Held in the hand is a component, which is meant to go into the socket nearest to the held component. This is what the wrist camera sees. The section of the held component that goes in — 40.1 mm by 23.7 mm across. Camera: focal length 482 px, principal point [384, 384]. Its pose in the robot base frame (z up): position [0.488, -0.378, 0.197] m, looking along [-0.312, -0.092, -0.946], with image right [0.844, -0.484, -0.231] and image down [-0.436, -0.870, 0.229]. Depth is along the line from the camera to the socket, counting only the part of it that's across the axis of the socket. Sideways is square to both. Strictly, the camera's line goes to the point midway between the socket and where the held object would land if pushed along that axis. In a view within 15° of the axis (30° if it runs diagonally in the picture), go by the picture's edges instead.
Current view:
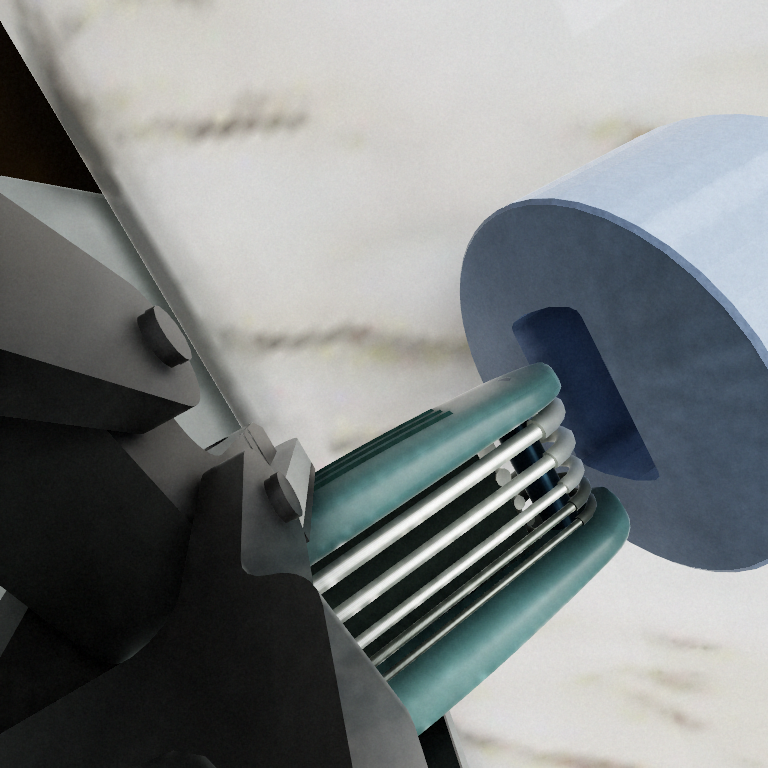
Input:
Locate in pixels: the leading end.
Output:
[578, 437]
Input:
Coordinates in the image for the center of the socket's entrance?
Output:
[578, 395]
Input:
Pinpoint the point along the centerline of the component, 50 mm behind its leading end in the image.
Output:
[363, 588]
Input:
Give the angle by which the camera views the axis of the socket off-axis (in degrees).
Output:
59.0°
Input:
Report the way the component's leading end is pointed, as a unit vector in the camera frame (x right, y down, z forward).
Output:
[0.84, -0.50, 0.22]
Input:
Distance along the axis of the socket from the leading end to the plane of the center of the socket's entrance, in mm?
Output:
9.9 mm
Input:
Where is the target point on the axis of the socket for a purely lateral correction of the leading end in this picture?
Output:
[544, 418]
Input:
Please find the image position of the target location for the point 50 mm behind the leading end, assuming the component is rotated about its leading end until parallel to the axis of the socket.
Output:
[362, 586]
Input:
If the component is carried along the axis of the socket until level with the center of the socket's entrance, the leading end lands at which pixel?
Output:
[615, 412]
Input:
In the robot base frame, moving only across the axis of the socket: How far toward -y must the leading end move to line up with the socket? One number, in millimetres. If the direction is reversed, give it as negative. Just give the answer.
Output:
-4.0
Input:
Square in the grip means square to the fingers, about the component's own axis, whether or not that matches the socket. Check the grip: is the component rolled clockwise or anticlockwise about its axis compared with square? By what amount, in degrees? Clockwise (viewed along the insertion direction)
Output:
Anticlockwise, 1.2°
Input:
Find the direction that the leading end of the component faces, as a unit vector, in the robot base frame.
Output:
[0.85, 0.01, -0.52]
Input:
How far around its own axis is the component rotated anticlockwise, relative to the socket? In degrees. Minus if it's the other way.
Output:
-0.6
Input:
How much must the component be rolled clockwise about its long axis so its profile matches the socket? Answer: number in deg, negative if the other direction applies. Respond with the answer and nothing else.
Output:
-0.6
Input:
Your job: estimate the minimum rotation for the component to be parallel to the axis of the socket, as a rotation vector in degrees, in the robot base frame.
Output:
[0, 0, 0]
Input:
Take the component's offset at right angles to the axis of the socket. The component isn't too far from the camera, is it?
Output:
No, it isn't.
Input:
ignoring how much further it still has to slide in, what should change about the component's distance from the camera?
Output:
make it farther
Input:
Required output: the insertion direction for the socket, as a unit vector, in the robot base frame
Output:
[0.85, 0.00, -0.52]
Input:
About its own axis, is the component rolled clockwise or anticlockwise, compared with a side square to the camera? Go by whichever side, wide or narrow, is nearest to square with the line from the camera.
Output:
Clockwise
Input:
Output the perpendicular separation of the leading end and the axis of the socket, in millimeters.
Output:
9.7 mm
